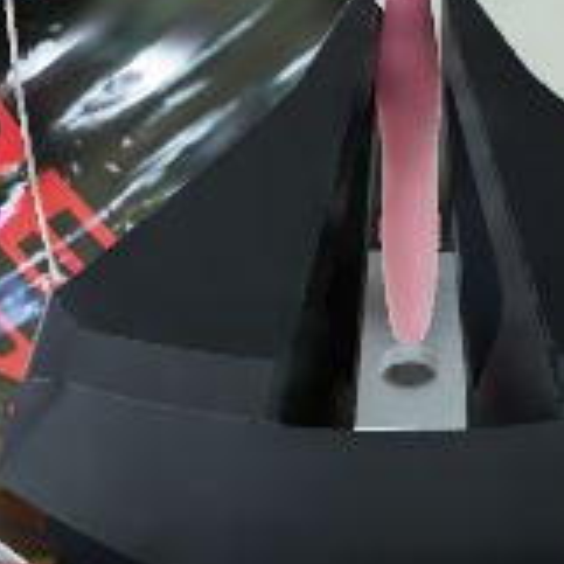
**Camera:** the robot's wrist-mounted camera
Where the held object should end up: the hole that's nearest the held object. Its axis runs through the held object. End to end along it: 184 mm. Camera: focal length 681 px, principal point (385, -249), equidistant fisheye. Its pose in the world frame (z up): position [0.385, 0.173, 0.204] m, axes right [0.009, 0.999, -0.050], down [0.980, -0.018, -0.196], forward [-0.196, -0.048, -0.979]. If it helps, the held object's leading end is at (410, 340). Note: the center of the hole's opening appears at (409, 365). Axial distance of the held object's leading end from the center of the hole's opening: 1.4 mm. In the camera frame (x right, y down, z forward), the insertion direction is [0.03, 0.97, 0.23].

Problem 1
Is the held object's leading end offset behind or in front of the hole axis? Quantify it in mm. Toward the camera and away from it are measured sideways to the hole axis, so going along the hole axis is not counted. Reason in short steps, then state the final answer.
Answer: Leading end at (410, 340), hole at (409, 365)
Gap along the axis ≈ 1.4 mm
Pushed straight in, it lands at (410, 343)
Its miss has a component of 22.7 px away from the viewer
Scale that way ≈ 3.23 px/mm
Offset = 22.7 / 3.23 = 7.0 mm
Answer: 7.0 mm behind

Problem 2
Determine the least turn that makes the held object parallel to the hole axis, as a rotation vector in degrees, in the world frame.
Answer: [0, 3, 0]

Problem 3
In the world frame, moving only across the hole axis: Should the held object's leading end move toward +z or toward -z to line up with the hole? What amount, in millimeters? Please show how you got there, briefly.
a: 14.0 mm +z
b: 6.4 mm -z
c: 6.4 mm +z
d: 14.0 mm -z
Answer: Move to the right ≈ -0.4 mm, along [-0.01, 1.00, -0.03]
Move away from the viewer ≈ -7.0 mm, along [-0.42, -0.03, -0.91]
z: -0.4 × -0.03 + -7.0 × -0.91 = 6.4 mm
Answer: c

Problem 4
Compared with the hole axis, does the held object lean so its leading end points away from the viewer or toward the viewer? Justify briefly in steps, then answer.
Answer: If it were straight, the held object would be seen about 27° from end-on
It's seen about 30° from end-on
Its back end leans 30 - 27 = 3° away from the viewer, so its leading end points toward the viewer
Answer: Toward

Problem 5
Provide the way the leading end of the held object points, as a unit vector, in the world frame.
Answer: [0.93, 0.00, -0.37]

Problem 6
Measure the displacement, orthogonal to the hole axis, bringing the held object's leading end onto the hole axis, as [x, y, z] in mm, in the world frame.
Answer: [2.9, -0.2, 6.4]
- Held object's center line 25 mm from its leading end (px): (409, 289)
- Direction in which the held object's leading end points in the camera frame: [0.02, 0.98, 0.18]
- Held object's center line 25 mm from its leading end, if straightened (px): (409, 294)
